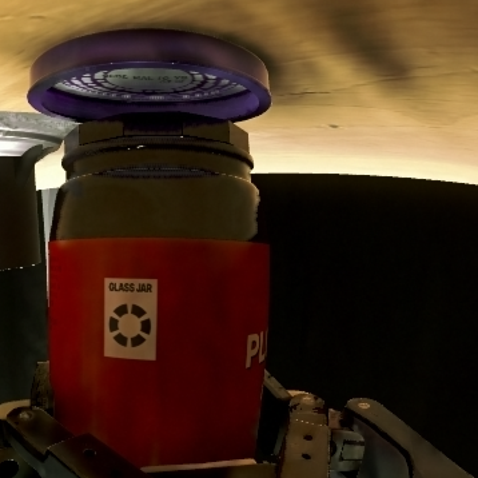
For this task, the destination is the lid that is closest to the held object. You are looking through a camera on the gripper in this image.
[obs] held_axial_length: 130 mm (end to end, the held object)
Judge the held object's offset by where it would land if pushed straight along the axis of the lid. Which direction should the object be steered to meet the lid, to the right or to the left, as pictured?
It should be steered to the left.

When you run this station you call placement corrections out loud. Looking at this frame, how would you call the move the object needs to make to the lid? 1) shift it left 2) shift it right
1

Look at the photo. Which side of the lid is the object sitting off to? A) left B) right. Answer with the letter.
B

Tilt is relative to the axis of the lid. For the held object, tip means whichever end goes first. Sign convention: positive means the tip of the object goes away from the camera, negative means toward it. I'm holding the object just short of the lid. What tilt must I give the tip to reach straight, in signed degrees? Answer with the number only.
-5

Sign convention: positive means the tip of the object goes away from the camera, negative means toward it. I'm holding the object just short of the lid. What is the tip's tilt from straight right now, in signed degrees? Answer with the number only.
5

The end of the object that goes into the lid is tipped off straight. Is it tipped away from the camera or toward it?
away

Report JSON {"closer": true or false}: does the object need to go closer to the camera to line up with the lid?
{"closer": true}
